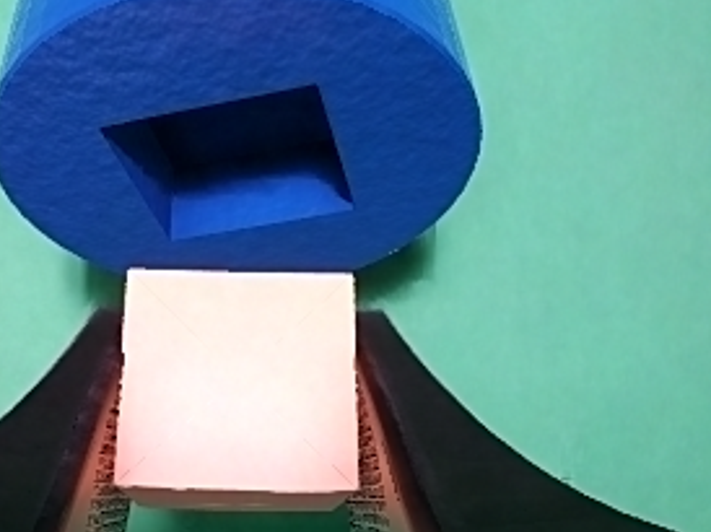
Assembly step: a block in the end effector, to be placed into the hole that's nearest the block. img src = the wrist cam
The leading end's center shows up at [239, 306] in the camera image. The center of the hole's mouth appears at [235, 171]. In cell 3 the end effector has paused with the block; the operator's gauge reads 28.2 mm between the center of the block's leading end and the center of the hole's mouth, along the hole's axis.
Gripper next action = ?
Tilt the block's rear end 2° to the right and 9° nearer to the camera, pivoting on its leading end. Roll it 16° anticlockwise, as seen from its rear end. Shift the block 3.2 mm further from the camera. Then guide it straight in.
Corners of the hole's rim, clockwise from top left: [98, 127], [317, 83], [355, 208], [170, 240]
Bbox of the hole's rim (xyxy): [98, 83, 355, 240]
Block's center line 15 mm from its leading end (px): [237, 403]
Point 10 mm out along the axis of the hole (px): [235, 219]
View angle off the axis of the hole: 53°
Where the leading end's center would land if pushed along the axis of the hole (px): [237, 159]
